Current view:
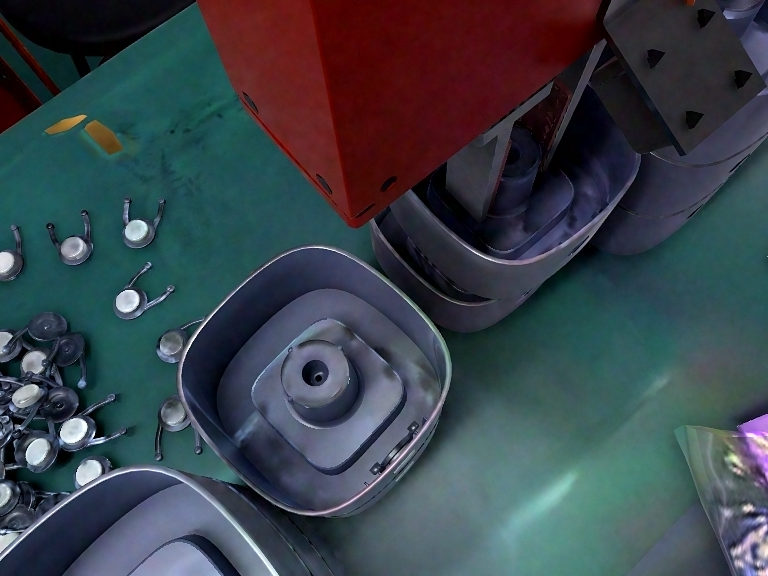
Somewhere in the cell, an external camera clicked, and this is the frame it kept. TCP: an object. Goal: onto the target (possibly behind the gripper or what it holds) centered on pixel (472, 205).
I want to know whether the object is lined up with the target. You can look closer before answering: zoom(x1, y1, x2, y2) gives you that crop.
zoom(300, 0, 710, 410)
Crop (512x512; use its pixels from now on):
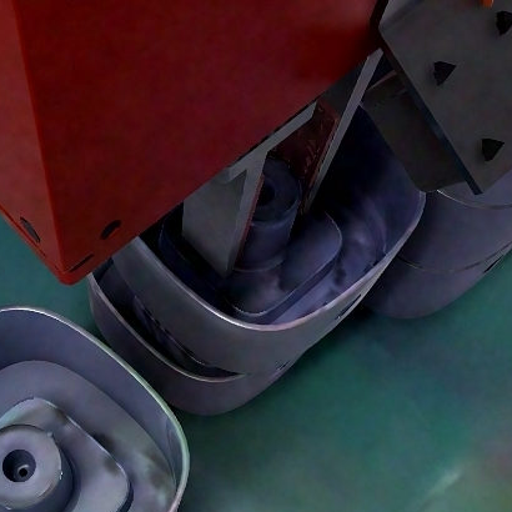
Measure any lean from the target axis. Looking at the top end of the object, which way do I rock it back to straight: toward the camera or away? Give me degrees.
Away from the camera, 2°
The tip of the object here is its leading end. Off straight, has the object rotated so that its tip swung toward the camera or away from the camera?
Away from the camera
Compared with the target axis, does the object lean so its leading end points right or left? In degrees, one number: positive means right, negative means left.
-1
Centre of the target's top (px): (214, 256)
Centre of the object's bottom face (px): (243, 246)
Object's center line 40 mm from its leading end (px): (262, 185)
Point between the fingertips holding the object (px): (245, 221)
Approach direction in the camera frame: [0.03, 0.34, 0.94]
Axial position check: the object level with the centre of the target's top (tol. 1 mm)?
No
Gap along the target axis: 8.5 mm
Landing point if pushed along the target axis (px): (240, 257)
